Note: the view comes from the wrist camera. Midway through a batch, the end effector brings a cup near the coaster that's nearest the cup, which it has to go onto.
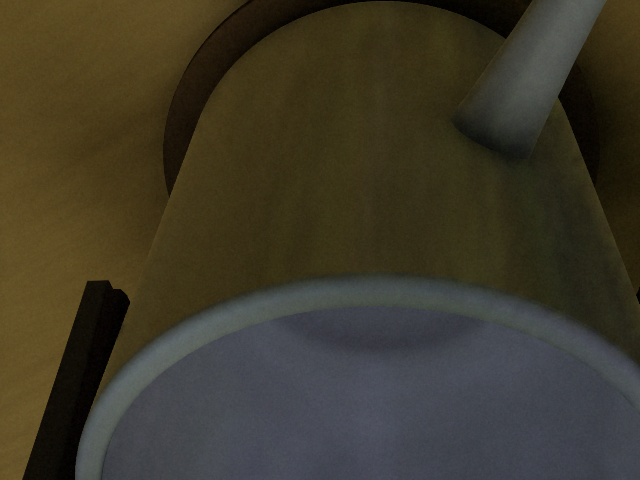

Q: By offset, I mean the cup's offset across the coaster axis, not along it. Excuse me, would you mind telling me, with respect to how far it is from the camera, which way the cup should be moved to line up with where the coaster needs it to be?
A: Farther from the camera

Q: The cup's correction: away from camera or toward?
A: Away from the camera.

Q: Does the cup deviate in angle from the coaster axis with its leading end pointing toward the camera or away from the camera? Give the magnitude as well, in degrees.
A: away, 6°

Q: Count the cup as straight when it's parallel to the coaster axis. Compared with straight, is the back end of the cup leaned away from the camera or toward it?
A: Toward the camera

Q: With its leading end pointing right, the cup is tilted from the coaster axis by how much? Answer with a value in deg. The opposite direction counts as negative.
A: 1
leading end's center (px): [379, 192]
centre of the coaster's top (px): [377, 182]
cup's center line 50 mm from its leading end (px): [378, 328]
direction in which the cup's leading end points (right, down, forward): [0.07, -0.51, 0.85]
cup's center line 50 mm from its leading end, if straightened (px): [383, 351]
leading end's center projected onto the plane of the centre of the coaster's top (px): [378, 179]
